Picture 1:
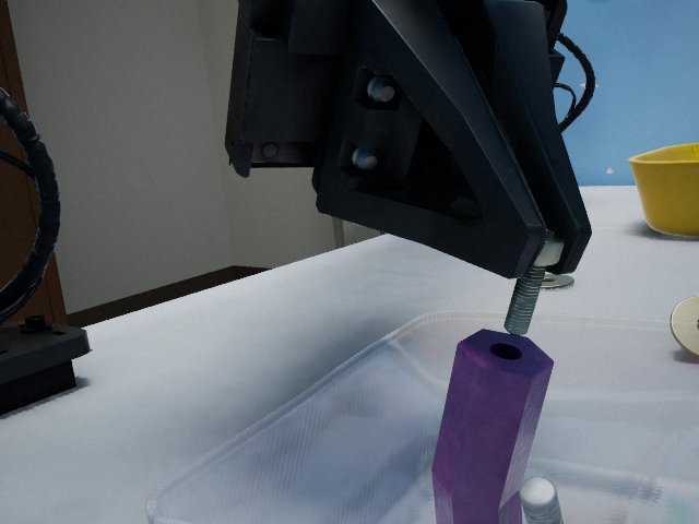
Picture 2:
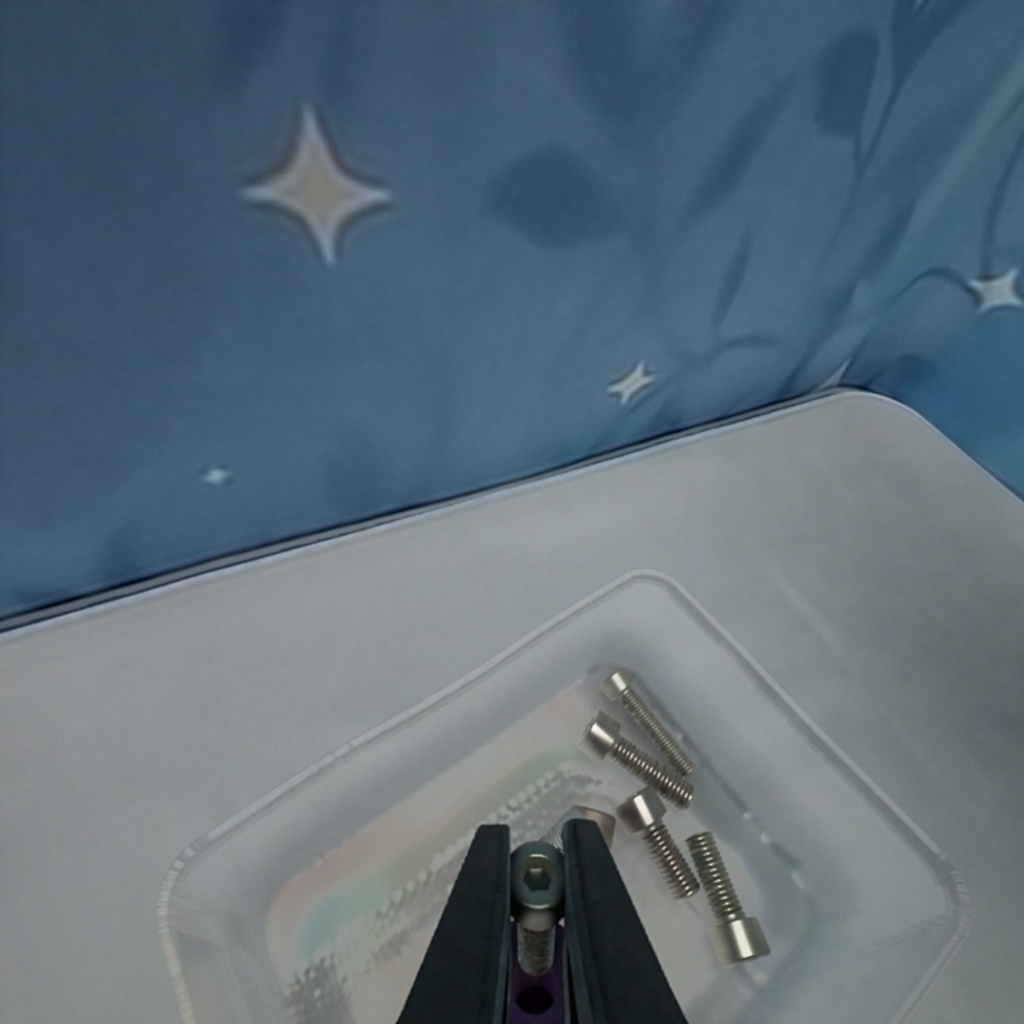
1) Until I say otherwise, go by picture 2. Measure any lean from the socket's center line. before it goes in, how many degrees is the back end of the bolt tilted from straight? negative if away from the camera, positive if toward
-5°

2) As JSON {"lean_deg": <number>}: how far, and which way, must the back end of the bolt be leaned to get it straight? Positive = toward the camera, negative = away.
{"lean_deg": 5}

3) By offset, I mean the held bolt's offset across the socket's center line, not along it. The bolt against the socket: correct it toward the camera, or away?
toward the camera

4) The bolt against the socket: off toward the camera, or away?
away
